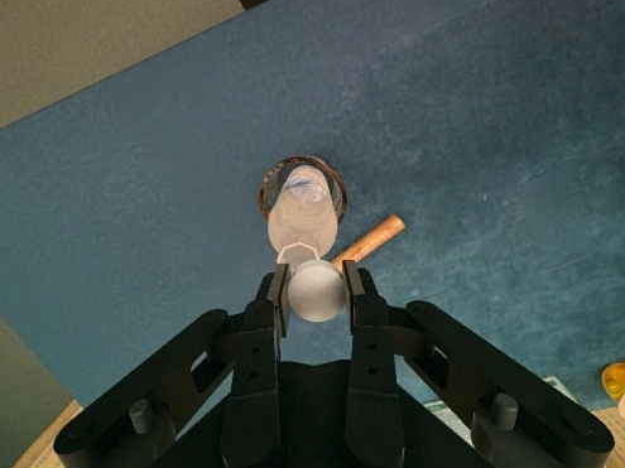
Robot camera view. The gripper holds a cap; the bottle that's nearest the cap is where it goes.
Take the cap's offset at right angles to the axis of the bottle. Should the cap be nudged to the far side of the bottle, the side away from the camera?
No

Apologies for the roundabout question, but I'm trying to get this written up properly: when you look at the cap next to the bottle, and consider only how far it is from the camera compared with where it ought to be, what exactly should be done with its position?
Move it closer to the camera

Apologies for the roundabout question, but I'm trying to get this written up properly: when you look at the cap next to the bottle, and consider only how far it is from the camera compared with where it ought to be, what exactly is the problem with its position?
It's too far from the camera

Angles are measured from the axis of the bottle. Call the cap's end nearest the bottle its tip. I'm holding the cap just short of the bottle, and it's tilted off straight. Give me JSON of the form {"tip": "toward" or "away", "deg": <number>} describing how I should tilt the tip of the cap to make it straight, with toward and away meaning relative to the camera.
{"tip": "toward", "deg": 15}

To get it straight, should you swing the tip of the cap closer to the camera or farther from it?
closer

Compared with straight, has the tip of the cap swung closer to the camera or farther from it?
farther

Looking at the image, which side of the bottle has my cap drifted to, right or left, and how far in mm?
Right, 10.8 mm

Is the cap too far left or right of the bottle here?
right
